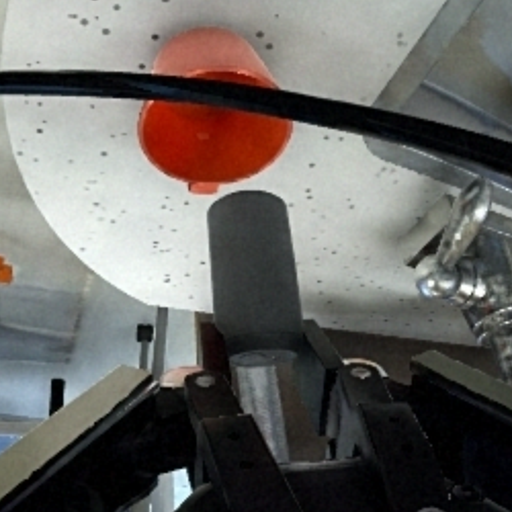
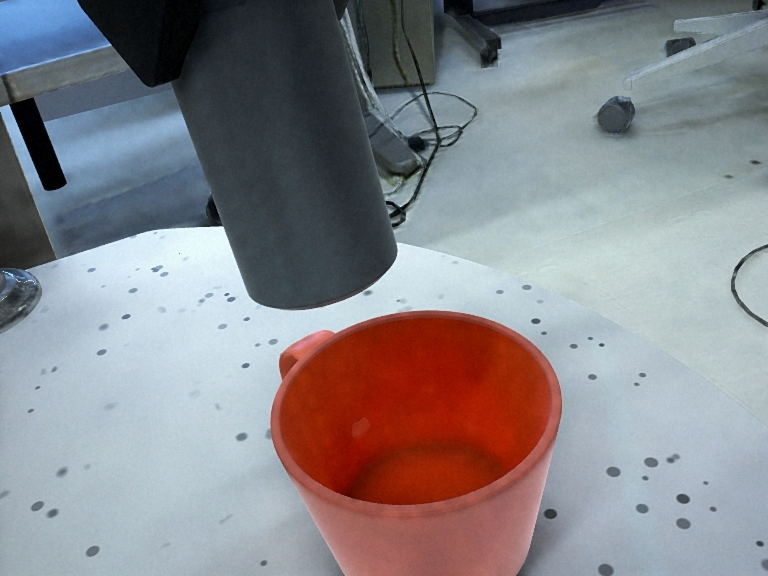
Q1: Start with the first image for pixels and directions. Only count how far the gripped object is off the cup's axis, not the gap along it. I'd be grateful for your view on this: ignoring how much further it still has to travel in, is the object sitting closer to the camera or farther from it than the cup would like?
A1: farther

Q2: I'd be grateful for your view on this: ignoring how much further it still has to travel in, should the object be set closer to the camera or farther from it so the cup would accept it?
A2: closer

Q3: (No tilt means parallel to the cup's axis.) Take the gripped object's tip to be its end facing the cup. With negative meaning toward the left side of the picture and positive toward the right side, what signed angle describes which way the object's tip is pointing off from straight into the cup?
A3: +3°

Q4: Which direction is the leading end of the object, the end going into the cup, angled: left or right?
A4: right

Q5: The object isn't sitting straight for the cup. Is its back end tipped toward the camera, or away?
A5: Away

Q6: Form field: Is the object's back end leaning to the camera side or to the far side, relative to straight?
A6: The back end leans 10° to the far side.

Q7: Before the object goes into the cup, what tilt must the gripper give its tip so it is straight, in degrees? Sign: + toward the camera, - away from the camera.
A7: -10°

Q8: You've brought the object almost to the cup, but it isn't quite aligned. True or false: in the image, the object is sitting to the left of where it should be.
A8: False

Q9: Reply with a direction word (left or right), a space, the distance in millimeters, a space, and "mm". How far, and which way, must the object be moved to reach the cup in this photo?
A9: left 5.9 mm

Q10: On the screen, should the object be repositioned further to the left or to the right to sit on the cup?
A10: It should be repositioned further to the left.
